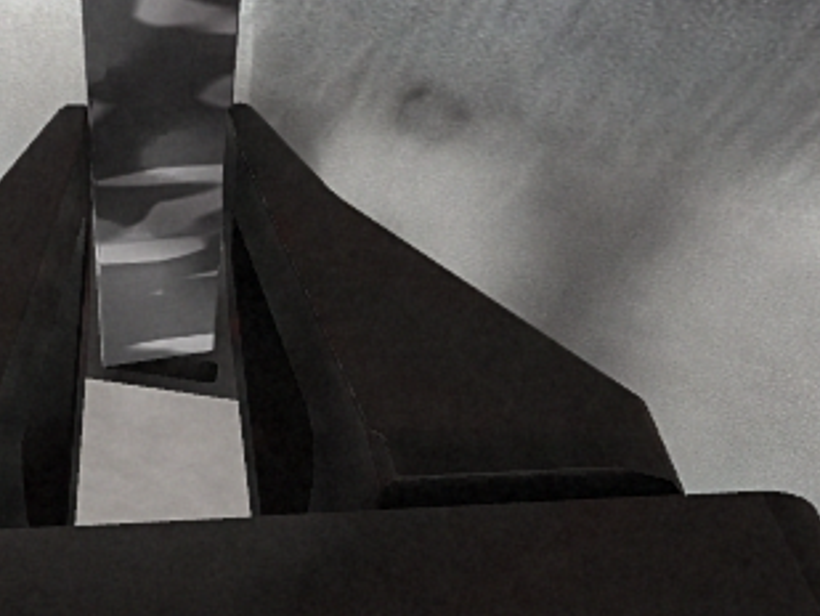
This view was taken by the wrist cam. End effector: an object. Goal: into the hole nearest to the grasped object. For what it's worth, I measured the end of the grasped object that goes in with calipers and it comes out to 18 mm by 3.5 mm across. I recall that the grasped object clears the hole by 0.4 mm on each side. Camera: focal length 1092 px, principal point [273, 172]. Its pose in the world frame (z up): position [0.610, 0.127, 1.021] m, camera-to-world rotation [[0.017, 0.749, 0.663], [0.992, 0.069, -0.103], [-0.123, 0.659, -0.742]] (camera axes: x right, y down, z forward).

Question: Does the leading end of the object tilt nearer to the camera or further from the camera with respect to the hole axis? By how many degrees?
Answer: Further, 9°
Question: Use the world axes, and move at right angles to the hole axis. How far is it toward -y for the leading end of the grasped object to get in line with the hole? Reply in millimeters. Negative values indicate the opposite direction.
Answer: -0.7
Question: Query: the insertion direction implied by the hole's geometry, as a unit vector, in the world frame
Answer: [0.99, -0.10, 0.00]
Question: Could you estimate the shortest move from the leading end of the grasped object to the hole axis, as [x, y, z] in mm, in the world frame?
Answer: [0.1, 0.7, 1.6]
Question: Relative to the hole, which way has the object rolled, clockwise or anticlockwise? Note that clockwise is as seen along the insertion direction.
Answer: Anticlockwise
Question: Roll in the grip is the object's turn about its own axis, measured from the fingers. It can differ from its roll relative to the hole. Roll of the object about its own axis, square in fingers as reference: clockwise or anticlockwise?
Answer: Anticlockwise
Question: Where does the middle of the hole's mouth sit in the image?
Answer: [160, 364]
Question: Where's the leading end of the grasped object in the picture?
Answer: [158, 350]
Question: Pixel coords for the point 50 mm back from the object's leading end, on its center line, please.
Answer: [159, 154]
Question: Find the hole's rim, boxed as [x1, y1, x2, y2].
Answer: [99, 346, 219, 383]
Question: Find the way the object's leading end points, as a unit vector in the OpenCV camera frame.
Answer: [-0.09, 0.62, 0.78]
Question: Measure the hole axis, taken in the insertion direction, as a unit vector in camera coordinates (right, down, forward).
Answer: [-0.08, 0.74, 0.67]
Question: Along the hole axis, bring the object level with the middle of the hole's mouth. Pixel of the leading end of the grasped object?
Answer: [157, 356]
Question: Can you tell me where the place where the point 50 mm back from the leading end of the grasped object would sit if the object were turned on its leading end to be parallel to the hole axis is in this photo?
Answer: [163, 111]
